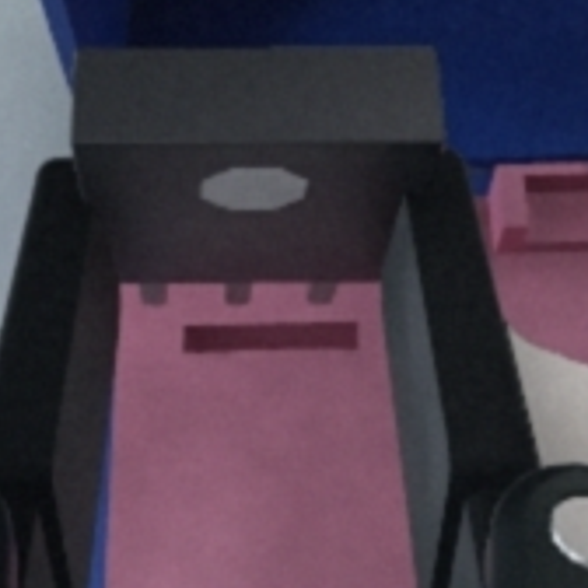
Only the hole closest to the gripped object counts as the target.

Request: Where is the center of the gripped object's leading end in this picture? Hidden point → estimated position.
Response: [236, 302]
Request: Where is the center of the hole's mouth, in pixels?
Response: [270, 337]
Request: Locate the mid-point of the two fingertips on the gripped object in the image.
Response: [249, 219]
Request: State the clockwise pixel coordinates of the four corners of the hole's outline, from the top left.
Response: [183, 324], [358, 320], [359, 349], [182, 353]
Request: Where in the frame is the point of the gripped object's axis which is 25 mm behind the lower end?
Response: [243, 227]
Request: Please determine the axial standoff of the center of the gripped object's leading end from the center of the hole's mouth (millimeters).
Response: 20.5
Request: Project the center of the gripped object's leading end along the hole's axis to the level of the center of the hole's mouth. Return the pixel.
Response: [248, 349]
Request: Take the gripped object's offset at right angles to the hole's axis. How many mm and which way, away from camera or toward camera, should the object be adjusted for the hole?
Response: 1.0 mm away from the camera.
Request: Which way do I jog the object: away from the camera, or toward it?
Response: away
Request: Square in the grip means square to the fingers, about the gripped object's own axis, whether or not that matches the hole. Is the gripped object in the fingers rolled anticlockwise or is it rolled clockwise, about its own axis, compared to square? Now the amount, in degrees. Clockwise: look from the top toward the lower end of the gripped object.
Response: 1.1° anticlockwise
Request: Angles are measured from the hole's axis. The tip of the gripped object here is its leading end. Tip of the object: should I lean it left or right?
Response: Right.
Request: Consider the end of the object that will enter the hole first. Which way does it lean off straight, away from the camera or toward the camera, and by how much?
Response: Away from the camera, 2.2°
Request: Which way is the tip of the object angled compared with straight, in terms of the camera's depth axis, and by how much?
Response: Away from the camera, 2.2°
